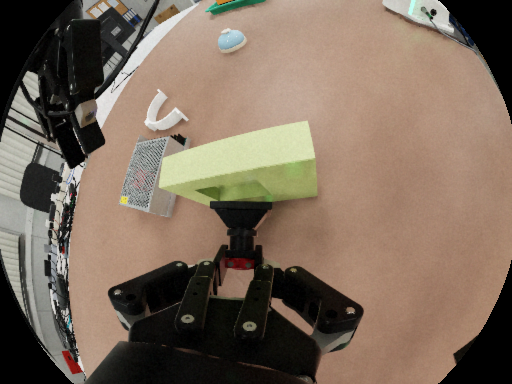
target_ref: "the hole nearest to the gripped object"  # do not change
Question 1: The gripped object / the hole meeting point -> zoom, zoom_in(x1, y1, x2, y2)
zoom_in(150, 120, 320, 290)
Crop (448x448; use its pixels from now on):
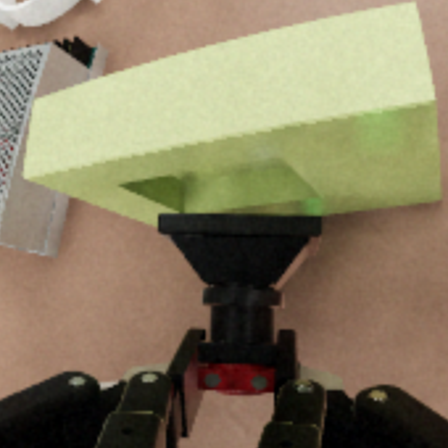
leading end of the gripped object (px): [244, 226]
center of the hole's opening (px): [223, 191]
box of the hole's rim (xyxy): [114, 157, 321, 214]
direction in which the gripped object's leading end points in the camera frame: [0.02, -0.96, 0.29]
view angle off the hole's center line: 74°
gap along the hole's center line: 10 mm
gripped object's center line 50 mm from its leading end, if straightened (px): [249, 372]
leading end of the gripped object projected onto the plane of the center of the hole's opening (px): [244, 198]
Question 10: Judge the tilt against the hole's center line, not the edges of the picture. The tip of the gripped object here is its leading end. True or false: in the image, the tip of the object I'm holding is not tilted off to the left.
True
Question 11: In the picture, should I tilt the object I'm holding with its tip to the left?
Yes
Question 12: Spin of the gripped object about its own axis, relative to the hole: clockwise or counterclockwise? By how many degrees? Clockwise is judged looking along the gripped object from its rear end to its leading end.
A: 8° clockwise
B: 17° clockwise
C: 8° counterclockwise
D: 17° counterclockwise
B
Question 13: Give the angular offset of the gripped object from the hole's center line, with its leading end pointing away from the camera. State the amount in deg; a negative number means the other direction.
0
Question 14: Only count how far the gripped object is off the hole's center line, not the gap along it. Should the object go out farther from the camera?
No
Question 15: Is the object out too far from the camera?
Yes
